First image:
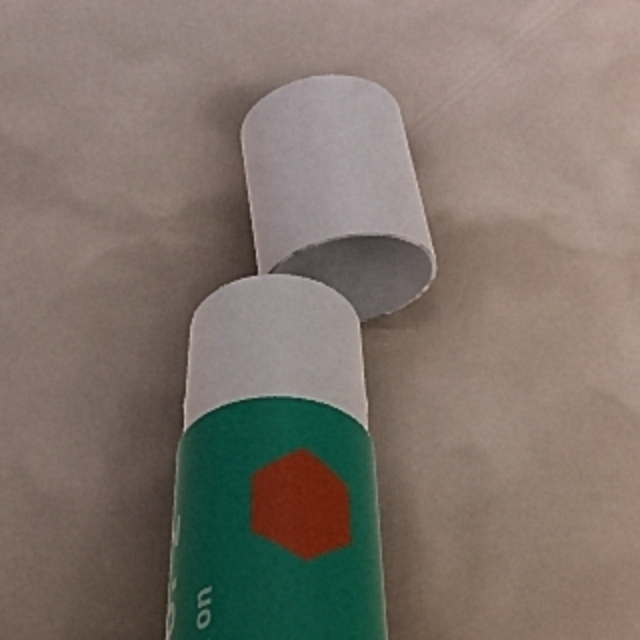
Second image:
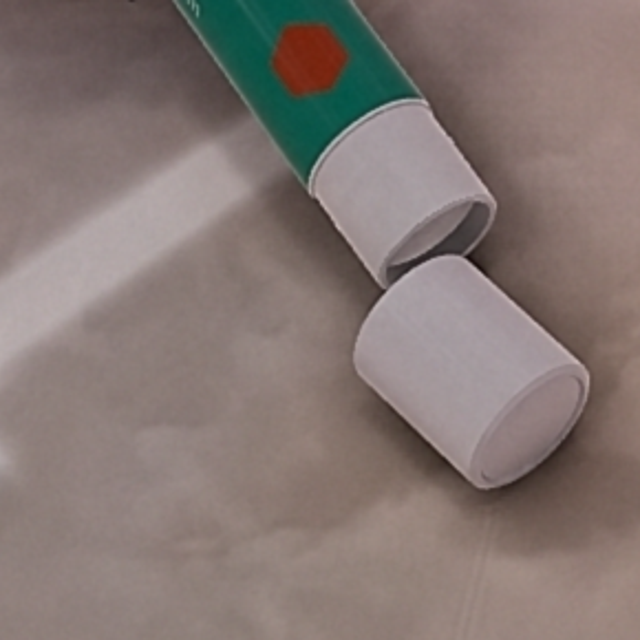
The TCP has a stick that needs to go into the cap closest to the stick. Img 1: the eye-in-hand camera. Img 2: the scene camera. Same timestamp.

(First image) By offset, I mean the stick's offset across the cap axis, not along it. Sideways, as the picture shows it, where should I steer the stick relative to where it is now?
Further right
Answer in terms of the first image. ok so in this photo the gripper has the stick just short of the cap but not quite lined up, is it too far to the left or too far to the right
too far to the left
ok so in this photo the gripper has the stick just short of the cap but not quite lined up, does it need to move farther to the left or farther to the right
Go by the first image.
farther to the right
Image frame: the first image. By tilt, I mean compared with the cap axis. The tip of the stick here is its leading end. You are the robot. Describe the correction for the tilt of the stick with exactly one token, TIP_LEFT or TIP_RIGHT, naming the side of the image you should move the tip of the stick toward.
TIP_LEFT
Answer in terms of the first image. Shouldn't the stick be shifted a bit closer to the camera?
No
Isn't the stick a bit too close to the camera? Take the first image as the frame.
Yes
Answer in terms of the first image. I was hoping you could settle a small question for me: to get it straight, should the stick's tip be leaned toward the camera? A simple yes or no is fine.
Yes
